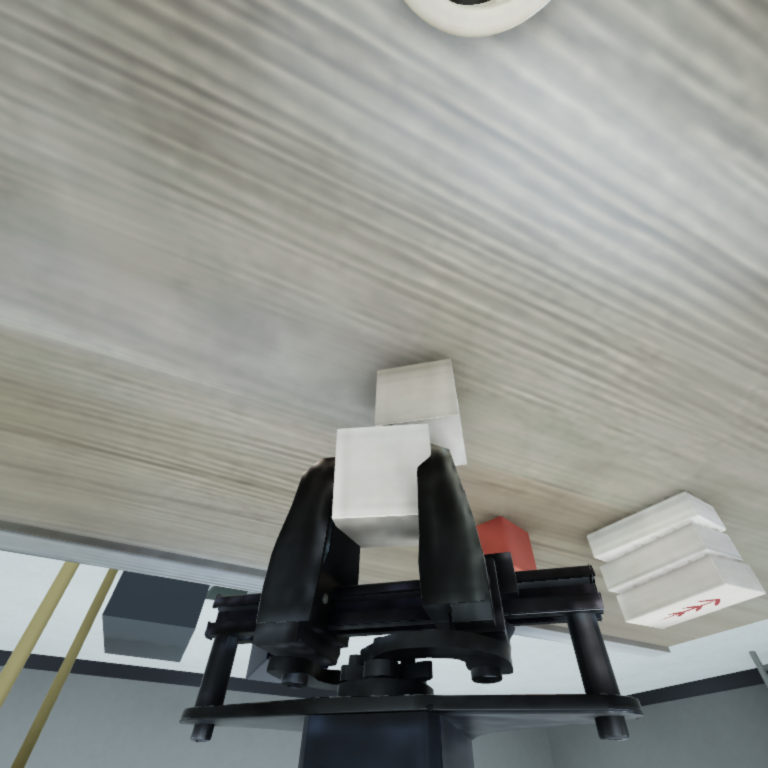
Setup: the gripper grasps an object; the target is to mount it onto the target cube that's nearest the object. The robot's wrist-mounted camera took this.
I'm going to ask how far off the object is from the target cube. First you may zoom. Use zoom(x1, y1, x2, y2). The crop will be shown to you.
zoom(200, 300, 490, 590)
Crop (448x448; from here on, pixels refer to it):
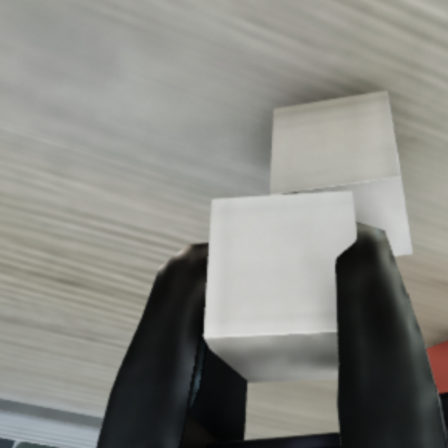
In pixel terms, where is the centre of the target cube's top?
(344, 226)
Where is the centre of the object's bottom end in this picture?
(287, 227)
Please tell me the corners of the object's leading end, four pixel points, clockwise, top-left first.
(211, 198), (352, 189), (352, 253), (232, 259)
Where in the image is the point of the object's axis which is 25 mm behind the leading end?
(290, 342)
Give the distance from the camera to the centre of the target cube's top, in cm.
14.8 cm
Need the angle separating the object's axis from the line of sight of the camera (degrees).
62 degrees
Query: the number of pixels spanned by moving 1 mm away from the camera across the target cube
2.7
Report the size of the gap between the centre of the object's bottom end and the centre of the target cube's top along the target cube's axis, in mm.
4.5 mm
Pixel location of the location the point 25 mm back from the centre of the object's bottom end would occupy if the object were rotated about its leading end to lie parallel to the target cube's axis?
(285, 333)
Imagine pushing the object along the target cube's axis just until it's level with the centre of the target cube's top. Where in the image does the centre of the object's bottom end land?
(287, 211)
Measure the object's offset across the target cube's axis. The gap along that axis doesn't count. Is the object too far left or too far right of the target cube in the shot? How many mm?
Left, 12.7 mm
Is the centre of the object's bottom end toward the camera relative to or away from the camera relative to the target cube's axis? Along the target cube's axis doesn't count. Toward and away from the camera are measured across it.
Toward
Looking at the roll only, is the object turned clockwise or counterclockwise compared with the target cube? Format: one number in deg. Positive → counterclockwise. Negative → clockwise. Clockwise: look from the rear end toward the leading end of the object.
-8
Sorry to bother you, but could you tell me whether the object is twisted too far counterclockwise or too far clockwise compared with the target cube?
Clockwise
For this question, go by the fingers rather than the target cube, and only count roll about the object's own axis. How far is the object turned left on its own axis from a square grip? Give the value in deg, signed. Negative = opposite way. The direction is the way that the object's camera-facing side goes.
-12
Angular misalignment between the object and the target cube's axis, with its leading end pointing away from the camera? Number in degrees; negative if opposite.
-9
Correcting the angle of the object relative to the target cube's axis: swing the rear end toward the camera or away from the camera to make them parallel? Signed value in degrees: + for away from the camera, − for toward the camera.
-9
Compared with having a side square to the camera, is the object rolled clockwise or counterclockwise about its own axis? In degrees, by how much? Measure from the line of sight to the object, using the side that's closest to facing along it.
Counterclockwise, 4 degrees
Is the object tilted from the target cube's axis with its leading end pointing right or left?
Left
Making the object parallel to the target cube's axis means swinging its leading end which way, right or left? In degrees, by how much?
Right, 2 degrees
